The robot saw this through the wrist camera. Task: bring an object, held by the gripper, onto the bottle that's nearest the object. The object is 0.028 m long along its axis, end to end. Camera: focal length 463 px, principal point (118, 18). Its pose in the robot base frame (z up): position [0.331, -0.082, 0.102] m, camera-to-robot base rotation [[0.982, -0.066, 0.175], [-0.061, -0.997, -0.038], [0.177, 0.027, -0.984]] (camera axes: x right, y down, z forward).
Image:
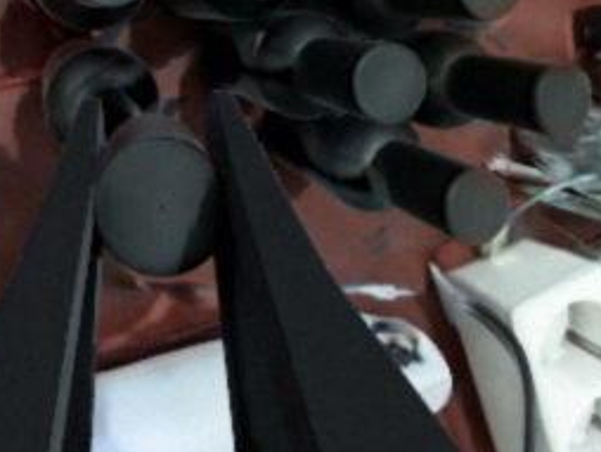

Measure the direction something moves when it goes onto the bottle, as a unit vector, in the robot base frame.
[0.00, 0.00, -1.00]

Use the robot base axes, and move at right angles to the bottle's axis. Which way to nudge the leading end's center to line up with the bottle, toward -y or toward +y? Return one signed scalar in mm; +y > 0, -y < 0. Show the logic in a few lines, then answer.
Move to the right ≈ -4.0 mm, along [1.00, -0.06, 0.00]
Move toward the bottom of the picture ≈ -3.1 mm, along [-0.06, -1.00, 0.00]
y: -4.0 × -0.06 + -3.1 × -1.0 = 3.3 mm
=> 3.3

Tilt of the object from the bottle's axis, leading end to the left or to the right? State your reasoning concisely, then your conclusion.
Leading end at (152, 162)
20 mm back along its center line: (158, 191)
If it were straight, that would be at (182, 201)
The difference has a component of 23.6 px to the left
At about 5.76 px/mm, that's 23.6 / 5.76 = 4.1 mm
Its rear end leans asin(4.1 / 20) = 12° that way, so its leading end points to the right
=> Right

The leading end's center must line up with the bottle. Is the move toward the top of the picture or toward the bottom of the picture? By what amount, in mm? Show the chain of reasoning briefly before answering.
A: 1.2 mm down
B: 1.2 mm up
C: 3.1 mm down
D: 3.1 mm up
Leading end at (152, 162), bottle at (124, 133)
Gap along the axis ≈ 11.3 mm
Pushed straight on, it lands at (140, 146)
Its miss has a component of 13.1 px toward the bottom of the picture
Scale that way ≈ 4.24 px/mm
Offset = 13.1 / 4.24 = 3.1 mm
=> D

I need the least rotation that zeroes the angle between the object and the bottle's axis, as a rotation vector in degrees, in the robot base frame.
[6, 11, 0]

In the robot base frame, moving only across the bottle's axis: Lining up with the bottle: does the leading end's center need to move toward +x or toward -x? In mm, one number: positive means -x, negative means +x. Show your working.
Move to the right ≈ -4.0 mm, along [1.00, -0.06, 0.00]
Move toward the bottom of the picture ≈ -3.1 mm, along [-0.06, -1.00, 0.00]
x: -4.0 × 1.0 + -3.1 × -0.06 = -3.8 mm
=> 3.8

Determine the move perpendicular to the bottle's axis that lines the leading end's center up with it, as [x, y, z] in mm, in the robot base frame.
[-3.8, 3.3, 0.0]

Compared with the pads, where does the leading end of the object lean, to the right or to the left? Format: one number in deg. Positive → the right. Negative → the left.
-1

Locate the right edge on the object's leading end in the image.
(202, 161)

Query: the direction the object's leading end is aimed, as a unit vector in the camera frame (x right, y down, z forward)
[0.03, 0.06, 1.00]
